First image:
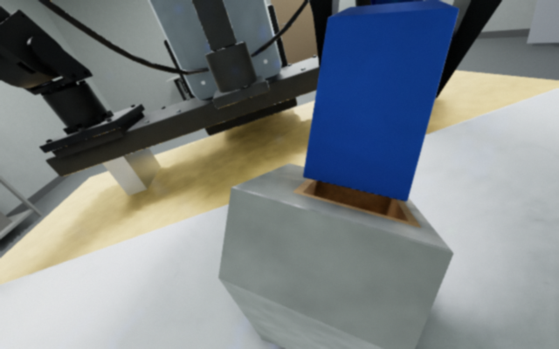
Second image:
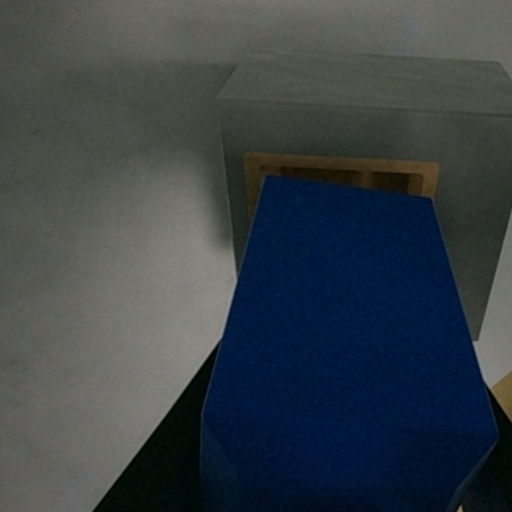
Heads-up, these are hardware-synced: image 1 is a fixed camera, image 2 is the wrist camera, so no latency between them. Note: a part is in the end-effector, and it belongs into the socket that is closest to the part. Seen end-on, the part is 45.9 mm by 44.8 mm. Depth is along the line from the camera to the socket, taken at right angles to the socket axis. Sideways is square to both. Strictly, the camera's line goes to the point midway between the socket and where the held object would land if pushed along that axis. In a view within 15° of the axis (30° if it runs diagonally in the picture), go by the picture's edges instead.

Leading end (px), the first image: (357, 180)
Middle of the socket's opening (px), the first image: (353, 193)
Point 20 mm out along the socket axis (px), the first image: (363, 157)
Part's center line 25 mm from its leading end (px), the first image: (367, 132)
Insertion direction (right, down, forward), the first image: [-0.18, 0.96, 0.23]
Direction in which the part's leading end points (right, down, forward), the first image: [-0.13, 0.97, 0.22]
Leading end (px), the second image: (337, 250)
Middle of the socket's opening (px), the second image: (339, 234)
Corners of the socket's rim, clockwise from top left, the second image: (257, 165), (424, 173), (408, 293), (266, 286)
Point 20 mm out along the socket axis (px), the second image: (335, 278)
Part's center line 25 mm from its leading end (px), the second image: (336, 312)
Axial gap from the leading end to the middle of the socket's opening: 7.9 mm
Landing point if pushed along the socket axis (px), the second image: (339, 234)
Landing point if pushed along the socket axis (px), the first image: (353, 194)
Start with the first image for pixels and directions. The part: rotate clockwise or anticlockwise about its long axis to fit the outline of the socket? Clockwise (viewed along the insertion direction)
Anticlockwise
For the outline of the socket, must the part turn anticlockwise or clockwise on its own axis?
Anticlockwise
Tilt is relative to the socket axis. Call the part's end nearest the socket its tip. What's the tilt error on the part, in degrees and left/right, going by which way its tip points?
3° right
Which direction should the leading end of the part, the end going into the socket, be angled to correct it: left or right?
left
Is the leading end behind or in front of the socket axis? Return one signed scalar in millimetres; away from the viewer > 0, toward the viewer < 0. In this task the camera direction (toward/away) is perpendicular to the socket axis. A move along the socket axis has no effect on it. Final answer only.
-0.1
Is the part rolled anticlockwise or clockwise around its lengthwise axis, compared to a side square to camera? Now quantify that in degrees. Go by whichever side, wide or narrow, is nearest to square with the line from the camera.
6 deg clockwise
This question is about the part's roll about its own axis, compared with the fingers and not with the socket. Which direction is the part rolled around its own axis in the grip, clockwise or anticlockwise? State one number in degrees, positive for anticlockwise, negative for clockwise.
-9
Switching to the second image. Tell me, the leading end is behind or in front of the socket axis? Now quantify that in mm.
0.1 mm in front
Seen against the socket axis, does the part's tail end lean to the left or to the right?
Right
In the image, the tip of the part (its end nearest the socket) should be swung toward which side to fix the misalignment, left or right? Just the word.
right
